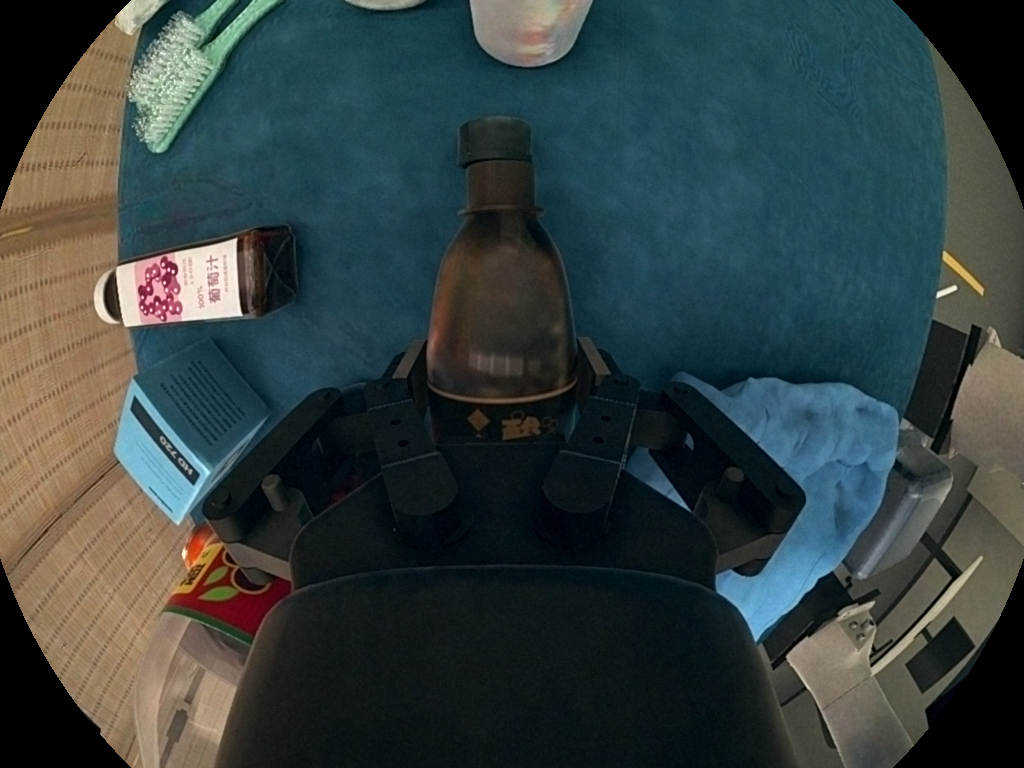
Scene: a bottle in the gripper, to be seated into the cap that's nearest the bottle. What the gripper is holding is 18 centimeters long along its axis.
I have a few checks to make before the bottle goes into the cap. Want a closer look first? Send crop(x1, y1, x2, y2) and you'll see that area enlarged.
crop(330, 70, 710, 450)
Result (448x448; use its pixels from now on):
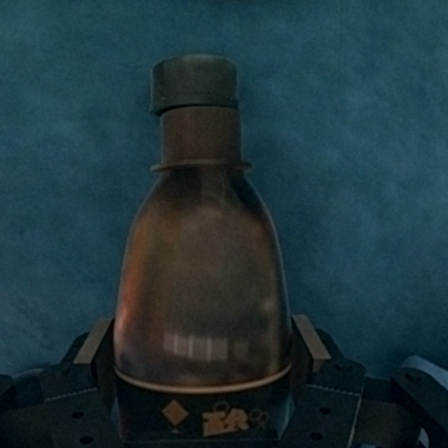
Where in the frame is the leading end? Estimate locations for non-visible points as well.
[201, 115]
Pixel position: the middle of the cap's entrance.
[194, 112]
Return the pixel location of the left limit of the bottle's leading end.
[160, 117]
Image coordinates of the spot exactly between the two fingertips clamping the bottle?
[202, 344]
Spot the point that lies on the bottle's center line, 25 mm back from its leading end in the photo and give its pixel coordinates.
[202, 191]
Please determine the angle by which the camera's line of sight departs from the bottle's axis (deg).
76
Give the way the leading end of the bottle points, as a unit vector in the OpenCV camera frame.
[-0.01, -0.95, -0.32]
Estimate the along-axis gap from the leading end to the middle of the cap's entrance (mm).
4.9
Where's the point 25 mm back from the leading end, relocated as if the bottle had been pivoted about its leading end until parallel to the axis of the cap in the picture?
[202, 192]
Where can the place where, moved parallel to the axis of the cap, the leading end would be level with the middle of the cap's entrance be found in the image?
[201, 101]
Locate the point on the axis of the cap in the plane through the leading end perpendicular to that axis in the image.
[194, 124]
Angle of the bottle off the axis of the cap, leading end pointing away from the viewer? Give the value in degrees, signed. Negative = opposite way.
4
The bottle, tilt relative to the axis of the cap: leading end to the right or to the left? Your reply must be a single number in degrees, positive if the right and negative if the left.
0
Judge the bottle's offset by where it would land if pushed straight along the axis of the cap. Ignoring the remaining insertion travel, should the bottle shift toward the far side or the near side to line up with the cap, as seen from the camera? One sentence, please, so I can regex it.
It should shift toward the far side.
